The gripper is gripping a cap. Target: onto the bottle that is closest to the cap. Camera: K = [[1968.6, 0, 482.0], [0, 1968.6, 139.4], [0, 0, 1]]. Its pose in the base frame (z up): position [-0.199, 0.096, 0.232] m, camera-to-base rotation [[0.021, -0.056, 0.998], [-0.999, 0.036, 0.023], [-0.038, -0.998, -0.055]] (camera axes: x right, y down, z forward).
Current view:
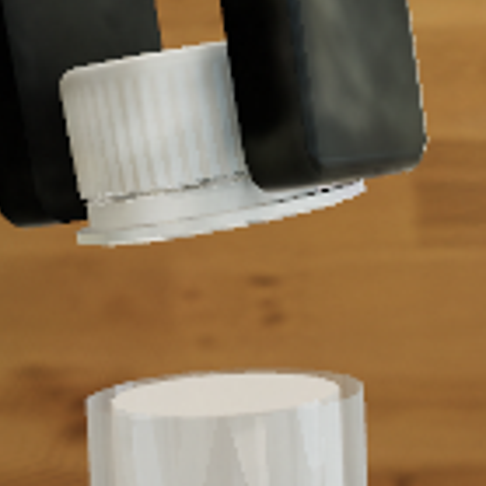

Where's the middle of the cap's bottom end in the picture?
[223, 220]
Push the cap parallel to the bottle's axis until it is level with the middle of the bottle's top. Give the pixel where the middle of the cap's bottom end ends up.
[232, 402]
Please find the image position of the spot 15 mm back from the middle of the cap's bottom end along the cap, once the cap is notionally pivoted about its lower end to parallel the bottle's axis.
[216, 62]
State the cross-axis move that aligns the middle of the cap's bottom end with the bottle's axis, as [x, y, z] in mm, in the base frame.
[5.3, 1.4, 0.0]
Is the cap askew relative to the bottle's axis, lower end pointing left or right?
right
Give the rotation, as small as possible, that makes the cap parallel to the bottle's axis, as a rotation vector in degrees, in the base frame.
[8, 0, 0]
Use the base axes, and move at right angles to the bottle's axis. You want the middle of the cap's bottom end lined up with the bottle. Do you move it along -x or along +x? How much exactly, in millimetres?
+x, 5 mm
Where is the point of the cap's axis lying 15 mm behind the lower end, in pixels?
[195, 64]
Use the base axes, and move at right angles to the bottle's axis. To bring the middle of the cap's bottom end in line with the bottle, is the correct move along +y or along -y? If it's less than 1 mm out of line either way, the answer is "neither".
+y
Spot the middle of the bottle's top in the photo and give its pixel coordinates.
[226, 392]
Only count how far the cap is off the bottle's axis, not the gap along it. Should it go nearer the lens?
No
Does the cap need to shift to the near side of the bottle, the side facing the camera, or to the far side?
far
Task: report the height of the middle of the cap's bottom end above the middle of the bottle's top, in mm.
17 mm
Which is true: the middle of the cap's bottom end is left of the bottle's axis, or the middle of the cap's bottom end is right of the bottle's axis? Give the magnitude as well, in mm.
right, 1 mm
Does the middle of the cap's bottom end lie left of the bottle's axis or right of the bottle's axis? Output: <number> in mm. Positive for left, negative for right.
-1
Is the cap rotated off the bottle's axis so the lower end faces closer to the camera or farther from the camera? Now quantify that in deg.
closer, 1 deg
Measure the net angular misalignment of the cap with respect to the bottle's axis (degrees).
8 deg
